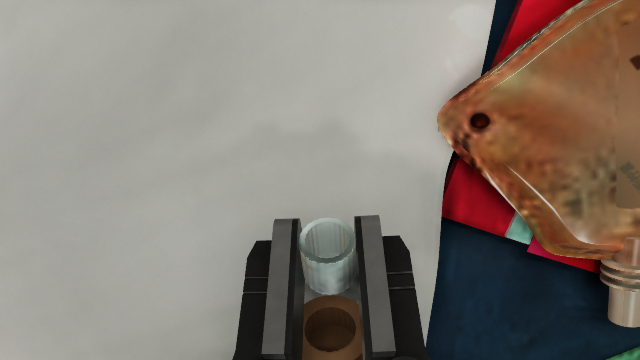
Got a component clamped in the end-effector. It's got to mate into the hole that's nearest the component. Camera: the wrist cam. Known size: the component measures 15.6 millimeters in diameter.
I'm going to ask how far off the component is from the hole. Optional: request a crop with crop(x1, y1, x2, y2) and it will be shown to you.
crop(250, 160, 450, 360)
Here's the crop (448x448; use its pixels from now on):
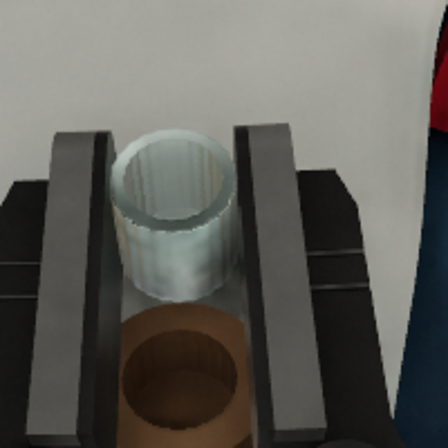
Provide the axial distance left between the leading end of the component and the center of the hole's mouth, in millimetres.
21.0 mm
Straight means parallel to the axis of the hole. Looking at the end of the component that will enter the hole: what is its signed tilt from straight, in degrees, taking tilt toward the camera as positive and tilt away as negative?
-10°
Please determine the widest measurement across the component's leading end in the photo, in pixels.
119 px
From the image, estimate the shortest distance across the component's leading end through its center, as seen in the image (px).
102 px
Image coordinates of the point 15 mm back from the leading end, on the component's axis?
[173, 185]
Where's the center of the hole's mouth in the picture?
[179, 377]
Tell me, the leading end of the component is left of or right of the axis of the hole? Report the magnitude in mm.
Right, 1.8 mm
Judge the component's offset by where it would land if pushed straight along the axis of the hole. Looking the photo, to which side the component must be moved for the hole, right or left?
Left
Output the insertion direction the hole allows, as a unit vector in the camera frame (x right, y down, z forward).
[0.08, 0.80, 0.59]
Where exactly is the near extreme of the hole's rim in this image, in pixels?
[184, 429]
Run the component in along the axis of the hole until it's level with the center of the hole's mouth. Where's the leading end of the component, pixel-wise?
[189, 350]
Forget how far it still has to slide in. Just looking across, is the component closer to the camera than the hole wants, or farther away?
farther away
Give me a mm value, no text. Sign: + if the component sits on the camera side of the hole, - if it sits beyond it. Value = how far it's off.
-4.3
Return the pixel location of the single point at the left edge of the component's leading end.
[120, 258]
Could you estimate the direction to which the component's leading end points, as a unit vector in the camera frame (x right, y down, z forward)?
[0.07, 0.69, 0.72]
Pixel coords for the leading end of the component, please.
[179, 251]
